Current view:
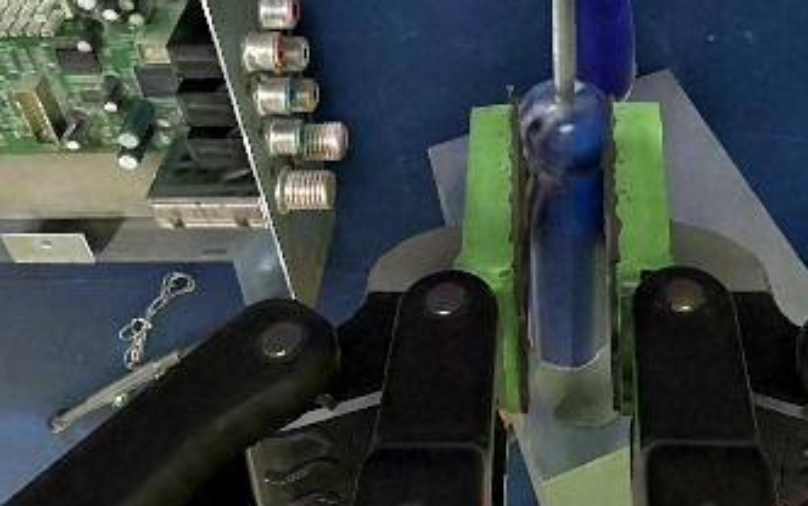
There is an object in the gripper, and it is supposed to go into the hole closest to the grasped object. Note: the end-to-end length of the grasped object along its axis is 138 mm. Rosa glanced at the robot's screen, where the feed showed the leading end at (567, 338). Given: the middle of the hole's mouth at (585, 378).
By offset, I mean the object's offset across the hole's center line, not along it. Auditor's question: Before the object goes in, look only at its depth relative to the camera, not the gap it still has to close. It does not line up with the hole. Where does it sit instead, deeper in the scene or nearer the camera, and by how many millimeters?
Nearer the camera, 2.6 mm
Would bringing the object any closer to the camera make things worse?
Yes
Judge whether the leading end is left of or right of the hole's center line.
left
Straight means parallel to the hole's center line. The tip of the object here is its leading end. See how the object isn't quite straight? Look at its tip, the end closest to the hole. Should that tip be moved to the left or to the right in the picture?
Right
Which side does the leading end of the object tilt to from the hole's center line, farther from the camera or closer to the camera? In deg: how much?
0.5° closer
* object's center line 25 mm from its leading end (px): (566, 250)
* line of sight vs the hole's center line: 30.2°
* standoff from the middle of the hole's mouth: 18.3 mm
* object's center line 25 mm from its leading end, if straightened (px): (555, 252)
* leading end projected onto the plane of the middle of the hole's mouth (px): (575, 392)
